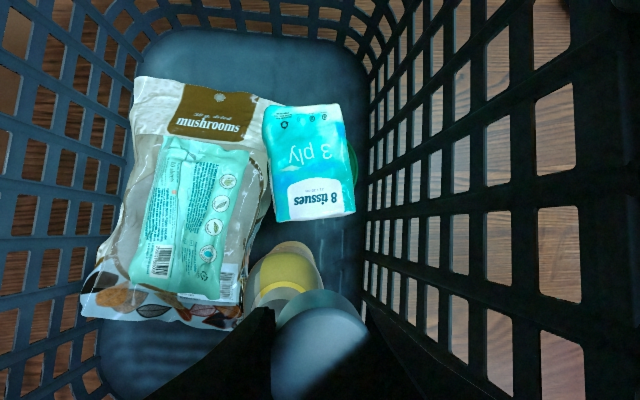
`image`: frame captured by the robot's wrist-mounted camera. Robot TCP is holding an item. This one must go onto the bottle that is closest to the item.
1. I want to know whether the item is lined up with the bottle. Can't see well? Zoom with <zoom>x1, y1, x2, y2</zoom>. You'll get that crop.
<zoom>210, 180, 430, 400</zoom>
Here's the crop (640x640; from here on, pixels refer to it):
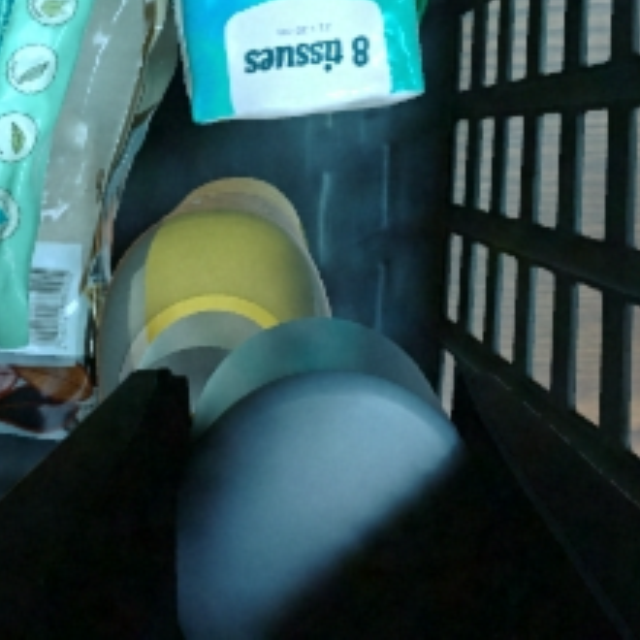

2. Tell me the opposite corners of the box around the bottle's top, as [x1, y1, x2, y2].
[109, 347, 291, 535]

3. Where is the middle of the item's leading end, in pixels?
(317, 450)

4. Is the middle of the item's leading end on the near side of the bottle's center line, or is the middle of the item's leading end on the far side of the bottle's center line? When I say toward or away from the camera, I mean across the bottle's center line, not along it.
near side

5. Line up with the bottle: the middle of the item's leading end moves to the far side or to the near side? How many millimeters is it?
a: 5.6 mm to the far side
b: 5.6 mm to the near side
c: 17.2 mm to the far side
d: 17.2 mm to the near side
a

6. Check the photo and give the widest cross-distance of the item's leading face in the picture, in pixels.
272

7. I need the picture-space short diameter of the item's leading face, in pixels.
256

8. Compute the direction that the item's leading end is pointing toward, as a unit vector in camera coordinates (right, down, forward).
[-0.05, 0.12, 0.99]

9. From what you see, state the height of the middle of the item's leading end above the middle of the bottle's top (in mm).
18.9

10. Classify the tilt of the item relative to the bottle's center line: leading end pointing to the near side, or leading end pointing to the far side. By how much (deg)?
1 degree to the far side

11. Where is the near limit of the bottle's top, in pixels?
(206, 346)

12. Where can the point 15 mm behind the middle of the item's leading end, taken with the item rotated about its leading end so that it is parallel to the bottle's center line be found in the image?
(326, 502)

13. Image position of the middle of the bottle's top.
(201, 440)

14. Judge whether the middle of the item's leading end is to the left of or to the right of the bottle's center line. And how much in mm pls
15.6 mm right

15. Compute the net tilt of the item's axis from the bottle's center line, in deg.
1
